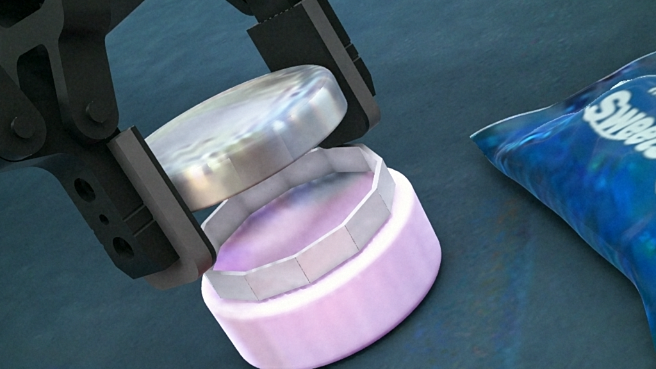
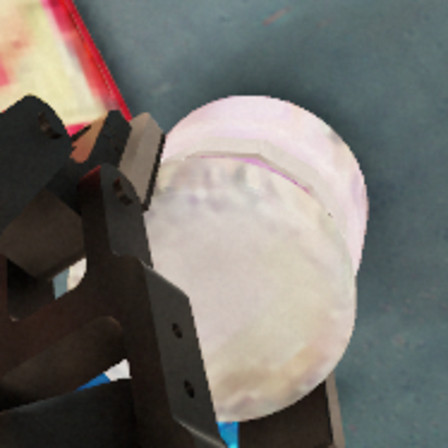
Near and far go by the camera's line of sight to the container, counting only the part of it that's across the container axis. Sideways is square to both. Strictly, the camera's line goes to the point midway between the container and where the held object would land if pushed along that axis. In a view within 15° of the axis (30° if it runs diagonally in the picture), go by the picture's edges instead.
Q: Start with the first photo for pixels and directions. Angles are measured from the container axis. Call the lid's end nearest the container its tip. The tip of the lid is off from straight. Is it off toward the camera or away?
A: toward

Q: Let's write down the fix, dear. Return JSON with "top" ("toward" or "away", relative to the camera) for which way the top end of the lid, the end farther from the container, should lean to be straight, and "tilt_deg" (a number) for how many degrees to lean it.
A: {"top": "toward", "tilt_deg": 8}

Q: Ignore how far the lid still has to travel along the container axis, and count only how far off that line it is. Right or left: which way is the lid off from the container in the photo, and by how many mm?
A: Left, 4.2 mm

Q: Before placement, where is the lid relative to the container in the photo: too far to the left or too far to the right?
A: It's too far to the left.

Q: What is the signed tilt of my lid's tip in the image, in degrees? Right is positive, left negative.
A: -2°

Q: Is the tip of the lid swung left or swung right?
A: It's swung left.
